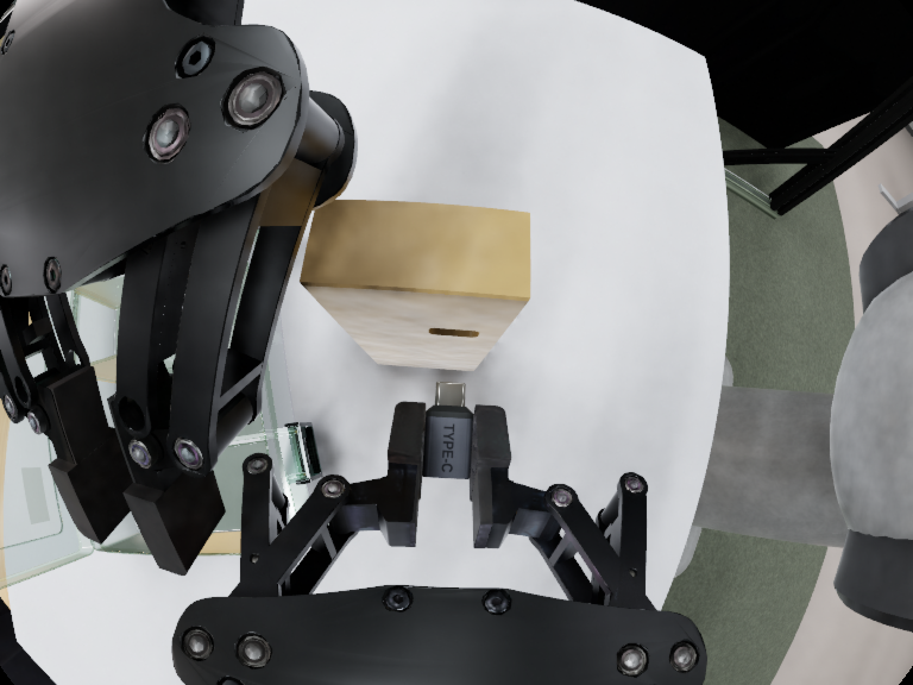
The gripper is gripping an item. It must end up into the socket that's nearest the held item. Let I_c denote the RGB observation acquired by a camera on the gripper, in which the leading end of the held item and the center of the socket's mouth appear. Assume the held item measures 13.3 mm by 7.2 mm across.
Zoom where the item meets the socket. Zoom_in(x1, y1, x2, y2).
zoom_in(350, 280, 580, 510)
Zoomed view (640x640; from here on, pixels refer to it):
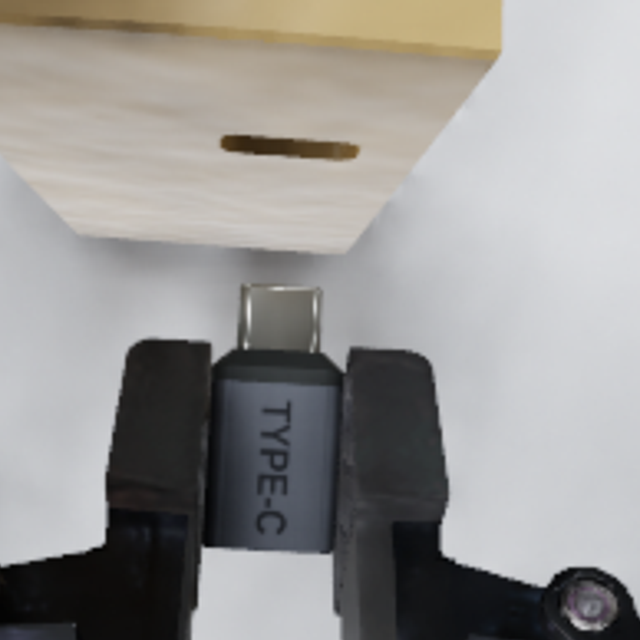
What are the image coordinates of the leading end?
(281, 286)
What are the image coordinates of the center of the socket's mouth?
(289, 148)
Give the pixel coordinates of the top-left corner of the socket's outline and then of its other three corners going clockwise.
(218, 133), (364, 144), (354, 162), (220, 152)
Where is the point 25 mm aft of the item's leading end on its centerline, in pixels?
(268, 539)
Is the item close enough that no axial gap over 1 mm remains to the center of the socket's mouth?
no
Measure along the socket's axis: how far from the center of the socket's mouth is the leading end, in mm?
14.6 mm
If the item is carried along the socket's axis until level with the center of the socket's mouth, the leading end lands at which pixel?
(291, 143)
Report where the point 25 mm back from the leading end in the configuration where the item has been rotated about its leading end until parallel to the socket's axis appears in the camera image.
(265, 537)
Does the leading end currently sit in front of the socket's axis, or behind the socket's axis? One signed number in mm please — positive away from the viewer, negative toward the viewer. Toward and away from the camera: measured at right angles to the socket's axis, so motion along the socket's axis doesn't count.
-2.2
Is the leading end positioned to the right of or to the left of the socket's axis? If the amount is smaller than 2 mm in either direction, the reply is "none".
none
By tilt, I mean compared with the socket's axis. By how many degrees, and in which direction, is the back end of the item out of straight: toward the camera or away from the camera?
2.6°, toward the camera
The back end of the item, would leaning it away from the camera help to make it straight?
Yes
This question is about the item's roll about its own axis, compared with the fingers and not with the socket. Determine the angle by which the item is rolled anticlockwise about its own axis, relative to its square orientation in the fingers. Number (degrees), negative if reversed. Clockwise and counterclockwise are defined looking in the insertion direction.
0.2
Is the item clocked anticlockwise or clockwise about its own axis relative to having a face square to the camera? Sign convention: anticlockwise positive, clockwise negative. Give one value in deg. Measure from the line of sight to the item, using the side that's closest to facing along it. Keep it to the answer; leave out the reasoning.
-2.1
